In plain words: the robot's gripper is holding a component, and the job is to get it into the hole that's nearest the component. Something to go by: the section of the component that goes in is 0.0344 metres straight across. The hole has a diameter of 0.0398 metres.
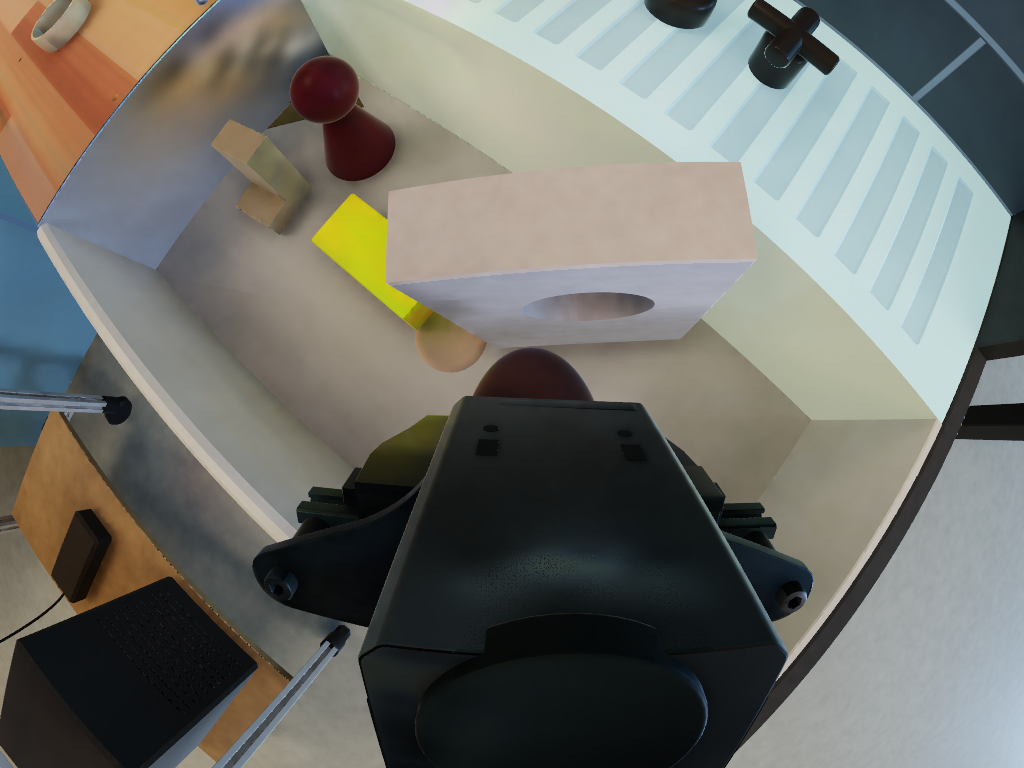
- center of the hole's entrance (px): (588, 308)
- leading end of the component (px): (529, 350)
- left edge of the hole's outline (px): (522, 311)
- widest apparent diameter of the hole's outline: 133 px
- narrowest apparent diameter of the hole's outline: 28 px
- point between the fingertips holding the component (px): (533, 446)
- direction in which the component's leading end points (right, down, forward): [-0.02, -0.95, 0.32]
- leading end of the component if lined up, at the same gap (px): (590, 352)
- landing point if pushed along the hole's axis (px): (528, 304)
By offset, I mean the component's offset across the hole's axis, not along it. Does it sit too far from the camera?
No.
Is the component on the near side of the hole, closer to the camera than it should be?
Yes
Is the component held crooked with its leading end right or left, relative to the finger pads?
left
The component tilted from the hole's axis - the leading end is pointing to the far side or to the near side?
far side
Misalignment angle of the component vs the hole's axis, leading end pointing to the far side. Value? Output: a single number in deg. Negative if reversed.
15
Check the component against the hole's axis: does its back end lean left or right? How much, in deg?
right, 1°
